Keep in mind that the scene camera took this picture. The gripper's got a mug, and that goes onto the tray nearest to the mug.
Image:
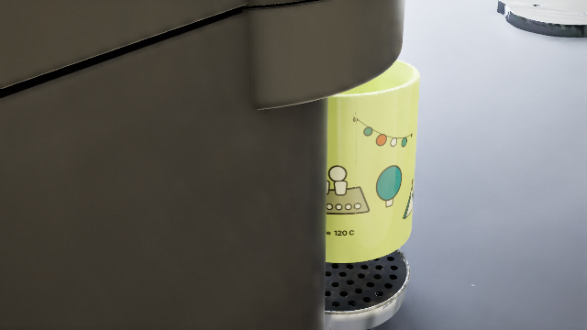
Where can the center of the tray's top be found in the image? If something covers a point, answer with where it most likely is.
[332, 268]
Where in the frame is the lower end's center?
[340, 227]
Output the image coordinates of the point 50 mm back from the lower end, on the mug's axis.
[340, 150]
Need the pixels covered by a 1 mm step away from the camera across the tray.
1.0
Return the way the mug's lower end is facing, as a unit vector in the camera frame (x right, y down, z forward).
[0.03, 0.92, 0.40]
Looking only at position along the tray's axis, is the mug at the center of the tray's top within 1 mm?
No
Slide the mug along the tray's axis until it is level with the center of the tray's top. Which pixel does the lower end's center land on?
[339, 258]
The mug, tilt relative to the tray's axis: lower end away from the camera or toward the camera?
Toward
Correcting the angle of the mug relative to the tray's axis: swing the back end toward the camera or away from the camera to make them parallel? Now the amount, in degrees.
Toward, 5.2 degrees
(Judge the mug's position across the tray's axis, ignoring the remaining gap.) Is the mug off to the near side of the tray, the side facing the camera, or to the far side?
far
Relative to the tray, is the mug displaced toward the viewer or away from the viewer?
Away from the viewer
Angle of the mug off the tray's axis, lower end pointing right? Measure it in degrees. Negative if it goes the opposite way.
1.8
